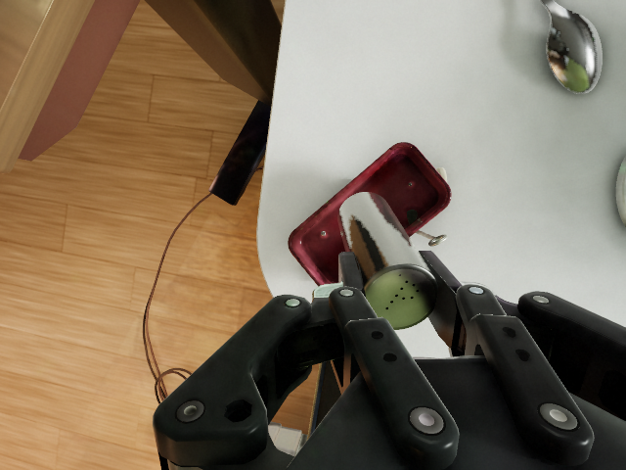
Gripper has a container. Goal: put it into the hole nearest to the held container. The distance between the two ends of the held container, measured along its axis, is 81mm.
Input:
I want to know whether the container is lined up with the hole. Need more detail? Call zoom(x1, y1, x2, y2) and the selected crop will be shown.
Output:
zoom(170, 50, 470, 350)
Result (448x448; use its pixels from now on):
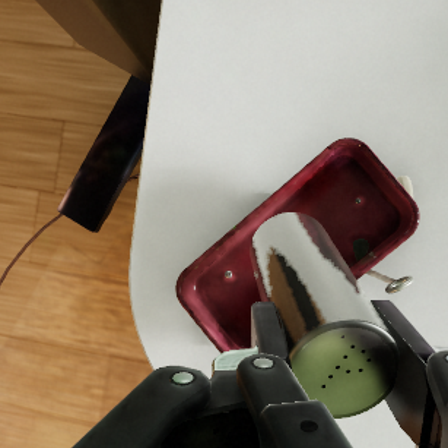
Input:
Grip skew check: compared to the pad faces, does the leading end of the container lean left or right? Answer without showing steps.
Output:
left
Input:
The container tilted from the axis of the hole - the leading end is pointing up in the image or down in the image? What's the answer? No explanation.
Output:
up
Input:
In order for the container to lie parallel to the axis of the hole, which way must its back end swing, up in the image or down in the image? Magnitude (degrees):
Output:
up, 24°
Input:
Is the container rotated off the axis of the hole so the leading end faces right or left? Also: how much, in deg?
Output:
left, 11°
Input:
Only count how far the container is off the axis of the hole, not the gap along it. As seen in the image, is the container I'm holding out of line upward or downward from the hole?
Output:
upward
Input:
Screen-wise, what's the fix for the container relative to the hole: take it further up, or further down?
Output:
Take it further down on the screen.
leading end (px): [289, 249]
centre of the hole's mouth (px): [293, 254]
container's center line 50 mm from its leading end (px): [316, 312]
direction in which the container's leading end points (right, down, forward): [-0.05, -0.44, 0.90]
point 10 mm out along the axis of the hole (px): [292, 253]
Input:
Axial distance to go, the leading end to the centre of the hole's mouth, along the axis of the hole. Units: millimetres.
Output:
Can't tell exactly when looking along the axis: probably 0 to 19 mm. A side view would settle it.
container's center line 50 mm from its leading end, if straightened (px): [285, 247]
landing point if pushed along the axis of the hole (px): [289, 249]
